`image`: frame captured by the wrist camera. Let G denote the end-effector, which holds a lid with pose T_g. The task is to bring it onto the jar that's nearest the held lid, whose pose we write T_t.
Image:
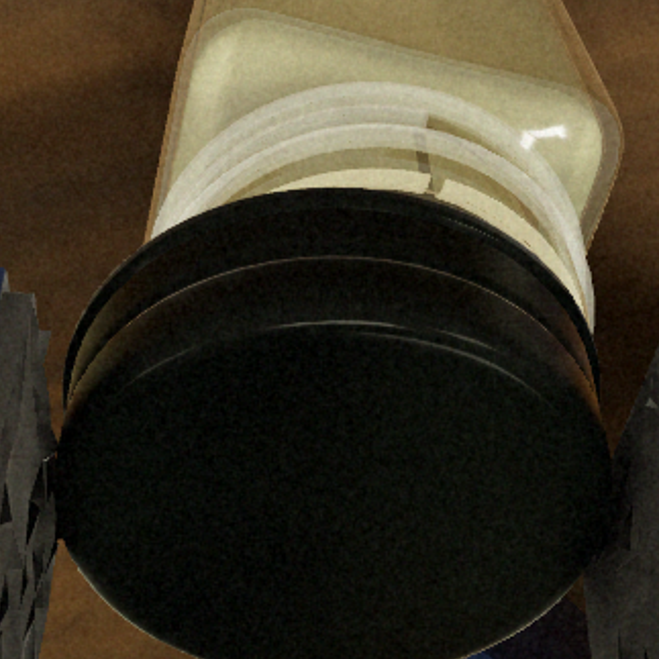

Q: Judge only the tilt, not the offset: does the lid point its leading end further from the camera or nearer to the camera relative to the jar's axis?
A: nearer

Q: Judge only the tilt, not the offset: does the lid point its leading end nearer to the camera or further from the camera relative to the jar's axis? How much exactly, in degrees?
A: nearer, 10°

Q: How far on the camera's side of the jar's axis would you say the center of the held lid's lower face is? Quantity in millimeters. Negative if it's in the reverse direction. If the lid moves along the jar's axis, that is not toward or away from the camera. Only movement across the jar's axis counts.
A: -0.3
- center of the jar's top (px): [368, 371]
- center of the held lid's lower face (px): [329, 405]
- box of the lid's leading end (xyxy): [65, 182, 596, 573]
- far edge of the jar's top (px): [372, 543]
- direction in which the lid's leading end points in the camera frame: [0.01, -0.70, 0.71]
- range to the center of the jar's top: 10.7 cm
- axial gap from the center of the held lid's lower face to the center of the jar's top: 4.3 mm
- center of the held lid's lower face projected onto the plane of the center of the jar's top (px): [329, 376]
